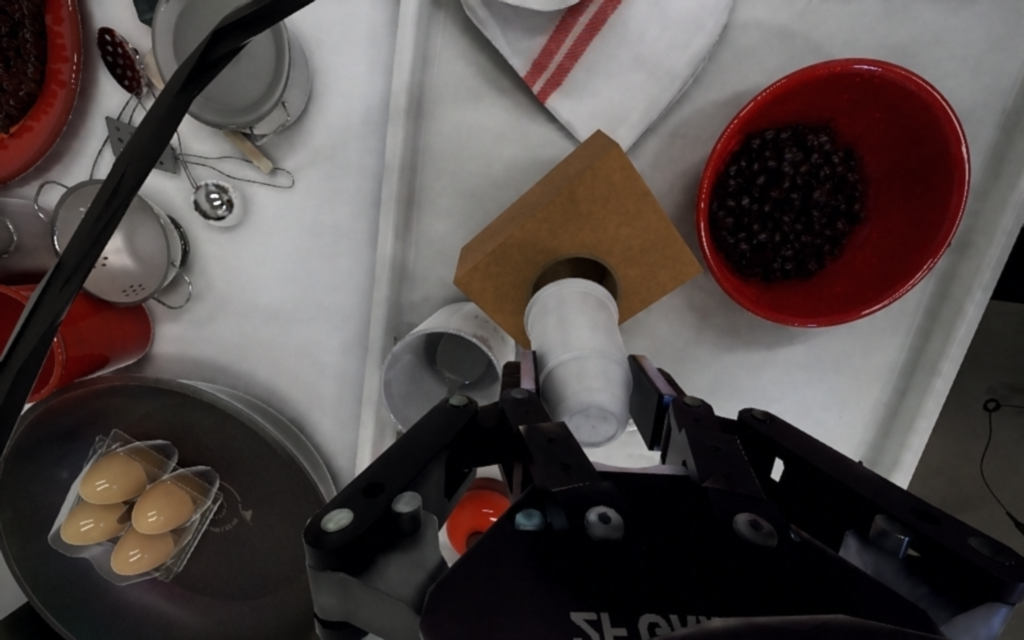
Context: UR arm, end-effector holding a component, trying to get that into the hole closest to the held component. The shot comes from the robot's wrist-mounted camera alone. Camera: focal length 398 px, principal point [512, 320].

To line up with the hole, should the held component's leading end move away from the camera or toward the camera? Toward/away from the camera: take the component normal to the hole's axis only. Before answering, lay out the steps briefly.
Leading end at [570, 318], hole at [574, 297]
Gap along the axis ≈ 28.5 mm
Pushed straight in, it lands at [563, 291]
Its miss has a component of 8.1 px toward the camera
Scale that way ≈ 1.52 px/mm
Offset = 8.1 / 1.52 = 5.3 mm
=> Away

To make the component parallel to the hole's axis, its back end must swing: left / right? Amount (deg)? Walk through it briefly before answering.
Leading end at [570, 318]
50 mm back along its center line: [583, 385]
If it were straight, that would be at [587, 386]
The difference has a component of 3.1 px left
At about 2.53 px/mm, that's 3.1 / 2.53 = 1.2 mm
Its back end leans asin(1.2 / 50) = 1° that way, so its leading end points right
=> Right, 1°

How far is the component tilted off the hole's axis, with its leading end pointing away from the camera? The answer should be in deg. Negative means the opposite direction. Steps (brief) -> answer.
Leading end at [570, 318]
50 mm back along its center line: [583, 385]
If it were straight, that would be at [587, 386]
The difference has a component of 2.0 px toward the camera
At about 1.85 px/mm, that's 2.0 / 1.85 = 1.1 mm
Its back end leans asin(1.1 / 50) = 1° that way, so its leading end points away from the camera
=> 1
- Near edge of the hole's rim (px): [564, 258]
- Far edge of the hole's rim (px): [582, 330]
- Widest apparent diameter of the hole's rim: 88 px
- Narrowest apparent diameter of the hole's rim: 74 px
